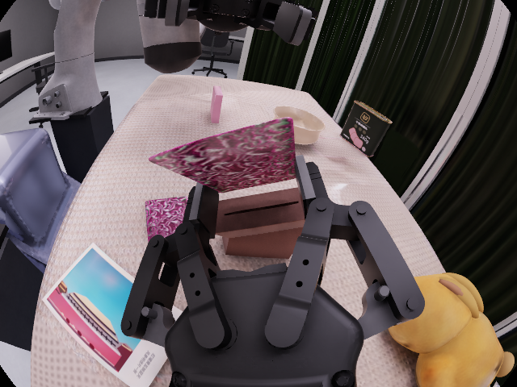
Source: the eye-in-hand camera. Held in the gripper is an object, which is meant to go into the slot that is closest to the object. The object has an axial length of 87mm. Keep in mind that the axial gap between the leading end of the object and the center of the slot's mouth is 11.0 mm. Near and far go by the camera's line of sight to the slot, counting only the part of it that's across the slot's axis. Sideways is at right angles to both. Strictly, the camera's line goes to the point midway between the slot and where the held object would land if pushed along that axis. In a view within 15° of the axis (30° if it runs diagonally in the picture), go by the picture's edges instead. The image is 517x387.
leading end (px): (257, 185)
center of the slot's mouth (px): (260, 208)
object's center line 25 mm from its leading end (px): (250, 177)
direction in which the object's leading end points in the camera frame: [0.18, 0.16, 0.97]
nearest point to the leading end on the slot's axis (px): (258, 205)
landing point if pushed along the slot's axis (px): (259, 190)
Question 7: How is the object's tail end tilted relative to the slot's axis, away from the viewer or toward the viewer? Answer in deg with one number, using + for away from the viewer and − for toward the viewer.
-4
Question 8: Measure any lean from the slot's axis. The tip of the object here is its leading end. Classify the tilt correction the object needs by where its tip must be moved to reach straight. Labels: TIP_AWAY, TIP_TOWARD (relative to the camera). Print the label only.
TIP_TOWARD
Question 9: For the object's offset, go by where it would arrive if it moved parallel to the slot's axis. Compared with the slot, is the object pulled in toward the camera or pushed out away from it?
Pushed out
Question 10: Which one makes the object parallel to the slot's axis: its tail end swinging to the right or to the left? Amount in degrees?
5° right
